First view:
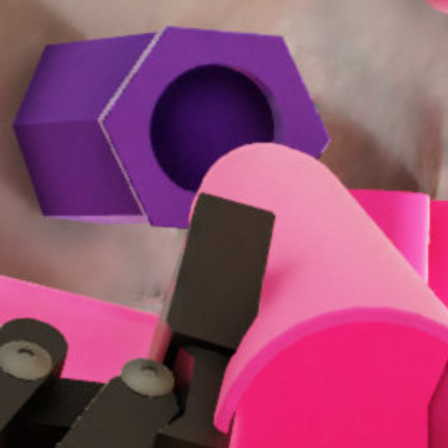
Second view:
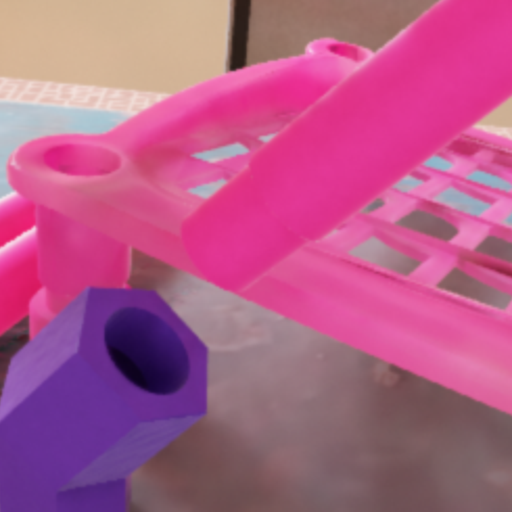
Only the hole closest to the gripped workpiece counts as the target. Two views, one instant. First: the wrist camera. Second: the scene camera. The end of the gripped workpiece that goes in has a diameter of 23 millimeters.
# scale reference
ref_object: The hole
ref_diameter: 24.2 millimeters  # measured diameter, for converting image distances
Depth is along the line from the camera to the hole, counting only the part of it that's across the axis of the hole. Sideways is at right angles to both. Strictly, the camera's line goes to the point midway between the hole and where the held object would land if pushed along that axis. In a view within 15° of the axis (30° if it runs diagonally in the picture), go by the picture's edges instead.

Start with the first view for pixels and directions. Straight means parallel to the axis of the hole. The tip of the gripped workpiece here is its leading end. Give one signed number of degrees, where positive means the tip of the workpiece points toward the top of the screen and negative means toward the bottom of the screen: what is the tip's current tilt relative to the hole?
4
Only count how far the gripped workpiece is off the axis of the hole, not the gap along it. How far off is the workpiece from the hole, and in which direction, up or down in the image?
12.8 mm down
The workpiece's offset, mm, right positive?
5.7 mm
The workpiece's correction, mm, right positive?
-5.7 mm
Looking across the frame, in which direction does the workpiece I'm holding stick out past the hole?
To the right.
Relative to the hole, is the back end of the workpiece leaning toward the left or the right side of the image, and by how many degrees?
Toward the left side, 4 degrees
